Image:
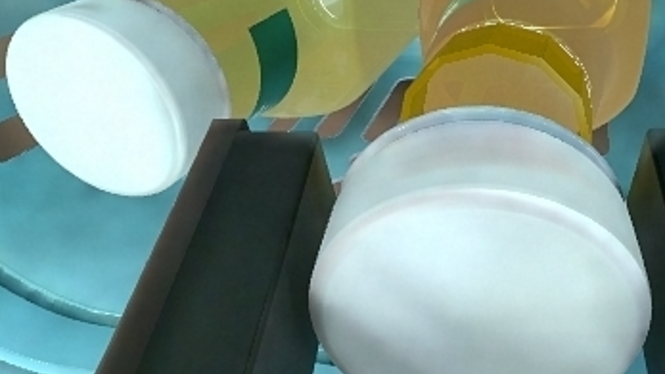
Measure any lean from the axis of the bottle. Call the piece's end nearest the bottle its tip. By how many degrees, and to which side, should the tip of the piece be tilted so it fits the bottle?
10° to the right
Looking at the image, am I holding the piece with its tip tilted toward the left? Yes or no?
Yes
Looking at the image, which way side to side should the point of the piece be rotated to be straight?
Right
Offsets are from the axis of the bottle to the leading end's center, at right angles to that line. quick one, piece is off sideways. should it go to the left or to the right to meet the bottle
to the left
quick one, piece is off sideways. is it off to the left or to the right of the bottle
to the right
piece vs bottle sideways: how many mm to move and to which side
2.7 mm, left
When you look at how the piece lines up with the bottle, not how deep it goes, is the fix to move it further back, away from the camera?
No
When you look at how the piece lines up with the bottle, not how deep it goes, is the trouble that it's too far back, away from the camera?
Yes
